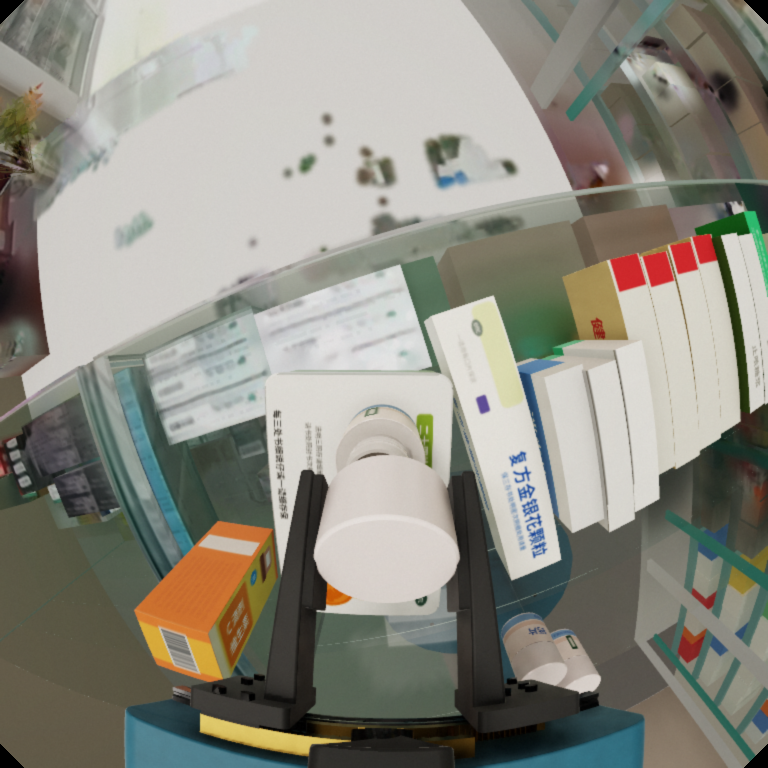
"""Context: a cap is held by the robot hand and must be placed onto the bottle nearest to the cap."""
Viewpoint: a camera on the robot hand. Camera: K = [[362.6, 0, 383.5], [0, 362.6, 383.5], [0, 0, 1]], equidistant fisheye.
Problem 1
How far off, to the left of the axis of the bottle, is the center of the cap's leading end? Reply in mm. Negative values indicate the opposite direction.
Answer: -3.8

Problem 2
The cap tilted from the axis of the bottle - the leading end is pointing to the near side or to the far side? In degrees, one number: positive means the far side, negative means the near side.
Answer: -17.5

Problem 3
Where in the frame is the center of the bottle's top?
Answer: (378, 481)

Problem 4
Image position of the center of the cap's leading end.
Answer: (387, 504)

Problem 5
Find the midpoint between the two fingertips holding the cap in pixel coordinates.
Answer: (387, 488)

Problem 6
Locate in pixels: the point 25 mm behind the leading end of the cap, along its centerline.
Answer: (386, 563)

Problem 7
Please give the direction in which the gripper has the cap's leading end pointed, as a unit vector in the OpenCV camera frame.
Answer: [0.02, -0.40, 0.92]

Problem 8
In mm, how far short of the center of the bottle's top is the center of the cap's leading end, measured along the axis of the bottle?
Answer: 20.2 mm

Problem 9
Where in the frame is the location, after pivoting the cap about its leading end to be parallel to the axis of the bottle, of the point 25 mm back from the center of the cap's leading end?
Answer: (386, 542)

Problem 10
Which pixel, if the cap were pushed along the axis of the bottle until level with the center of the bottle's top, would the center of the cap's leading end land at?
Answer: (388, 481)
